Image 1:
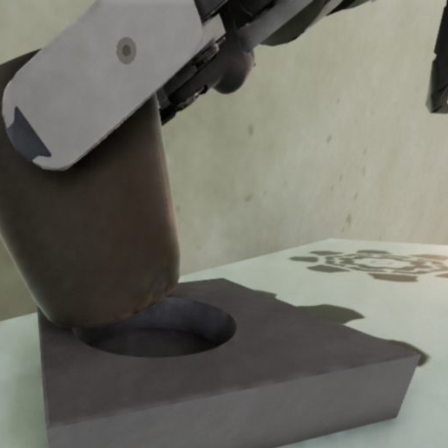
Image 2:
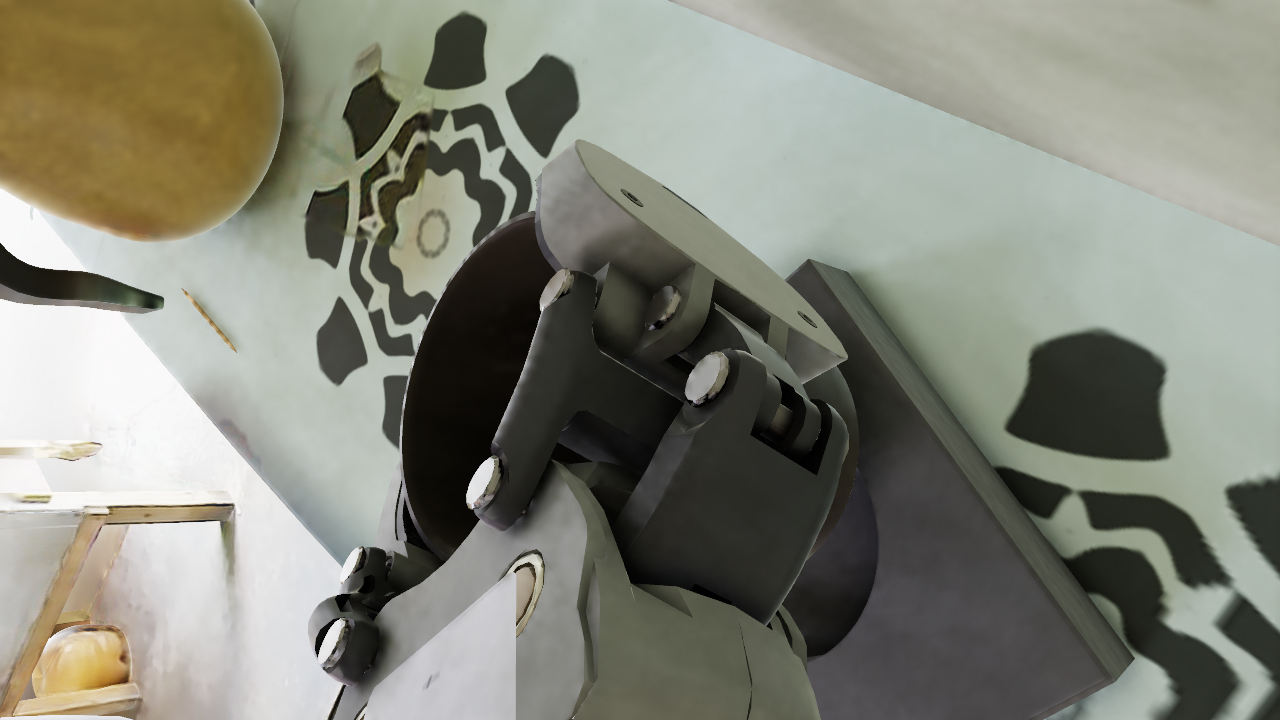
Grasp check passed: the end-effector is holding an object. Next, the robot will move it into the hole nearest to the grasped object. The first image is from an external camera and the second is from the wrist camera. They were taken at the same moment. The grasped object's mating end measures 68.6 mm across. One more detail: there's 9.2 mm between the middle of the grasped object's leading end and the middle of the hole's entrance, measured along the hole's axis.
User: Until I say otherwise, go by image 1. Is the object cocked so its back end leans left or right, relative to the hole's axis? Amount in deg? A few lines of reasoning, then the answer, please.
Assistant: Leading end at (112, 293)
50 mm back along its center line: (74, 179)
If it were straight, that would be at (106, 173)
The difference has a component of 30.2 px left
At about 2.5 px/mm, that's 30.2 / 2.5 = 12.1 mm
Its back end leans asin(12.1 / 50) = 14° that way, so its leading end points right
Answer: Left, 14°

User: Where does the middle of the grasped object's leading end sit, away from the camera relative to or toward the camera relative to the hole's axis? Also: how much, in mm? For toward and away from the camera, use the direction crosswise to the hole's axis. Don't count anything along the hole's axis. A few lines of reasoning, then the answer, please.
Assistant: Image 1: leading end at (112, 293), hole at (151, 320)
Image 2: leading end at (755, 455), hole at (751, 533)
Let g be the gap along the axis, d the offset away from image 1's camera, and s the offset to the right in image 1
s ≈ -17.6 mm
In image 1 it looks 12.7 mm out along the axis: 0.93 g + 0.36 d + 0.02 s = 12.7
In image 2 it looks -4.5 mm out along the axis: 0.5 g - 0.86 d - 0.1 s = -4.5
Solving: g = 9.2 mm, d = 12.6 mm
Answer: Away, 12.6 mm

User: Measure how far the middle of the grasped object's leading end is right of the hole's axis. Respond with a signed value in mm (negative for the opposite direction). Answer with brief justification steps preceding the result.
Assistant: Leading end at (112, 293), hole at (151, 320)
Gap along the axis ≈ 9.2 mm
Pushed straight in, it lands at (113, 311)
Its miss has a component of 38.4 px left
Scale that way ≈ 2.18 px/mm
Offset = 38.4 / 2.18 = 17.6 mm
Answer: -17.6

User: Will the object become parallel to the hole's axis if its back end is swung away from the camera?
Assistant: Yes
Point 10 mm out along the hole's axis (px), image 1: (151, 298)
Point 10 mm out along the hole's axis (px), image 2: (732, 537)
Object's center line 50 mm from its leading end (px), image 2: (608, 414)
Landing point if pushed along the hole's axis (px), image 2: (772, 454)
